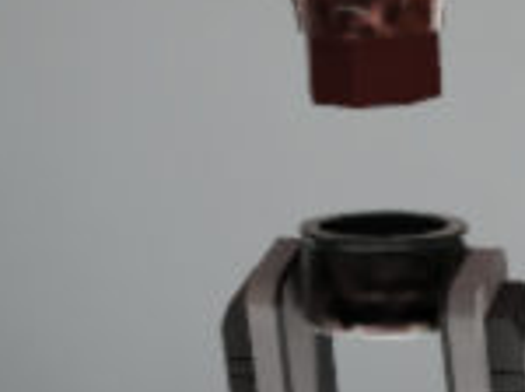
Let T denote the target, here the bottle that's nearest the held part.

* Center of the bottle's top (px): (375, 95)
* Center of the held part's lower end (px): (384, 225)
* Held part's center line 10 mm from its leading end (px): (384, 280)
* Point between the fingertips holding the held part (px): (380, 297)
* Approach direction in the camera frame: [-0.01, -0.97, -0.26]
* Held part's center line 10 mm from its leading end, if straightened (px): (387, 279)
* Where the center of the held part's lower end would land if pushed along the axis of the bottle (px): (375, 95)

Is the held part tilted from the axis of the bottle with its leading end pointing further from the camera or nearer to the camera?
Further

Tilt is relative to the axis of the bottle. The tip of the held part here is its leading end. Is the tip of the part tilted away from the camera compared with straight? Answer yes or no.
yes

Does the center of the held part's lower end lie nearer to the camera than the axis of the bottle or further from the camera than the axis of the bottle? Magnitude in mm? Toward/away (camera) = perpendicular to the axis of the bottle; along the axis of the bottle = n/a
Hard to tell from this view: probably between 3.0 mm nearer and 11.0 mm further. A closer look or another angle would help.

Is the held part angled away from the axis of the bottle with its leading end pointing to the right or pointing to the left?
Right

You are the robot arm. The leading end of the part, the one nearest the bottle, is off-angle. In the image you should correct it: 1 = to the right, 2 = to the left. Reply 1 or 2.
2
